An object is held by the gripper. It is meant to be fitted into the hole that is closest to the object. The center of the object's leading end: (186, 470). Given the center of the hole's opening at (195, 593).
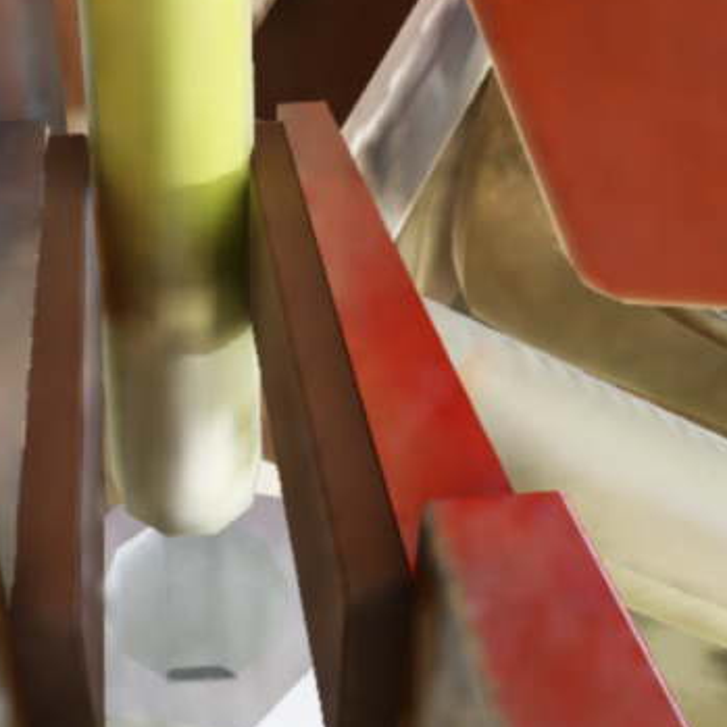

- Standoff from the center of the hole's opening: 15.7 mm

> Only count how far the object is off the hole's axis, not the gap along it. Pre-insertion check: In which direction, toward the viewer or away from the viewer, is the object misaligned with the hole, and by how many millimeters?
Away from the viewer, 2.9 mm

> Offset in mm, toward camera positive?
-2.9 mm
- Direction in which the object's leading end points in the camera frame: [0.02, 0.74, 0.68]

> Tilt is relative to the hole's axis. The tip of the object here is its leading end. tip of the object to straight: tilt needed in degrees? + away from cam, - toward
-3°

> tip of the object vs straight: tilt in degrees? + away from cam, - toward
+3°
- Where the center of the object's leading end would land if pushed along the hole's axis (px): (191, 569)
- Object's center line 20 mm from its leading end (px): (179, 320)
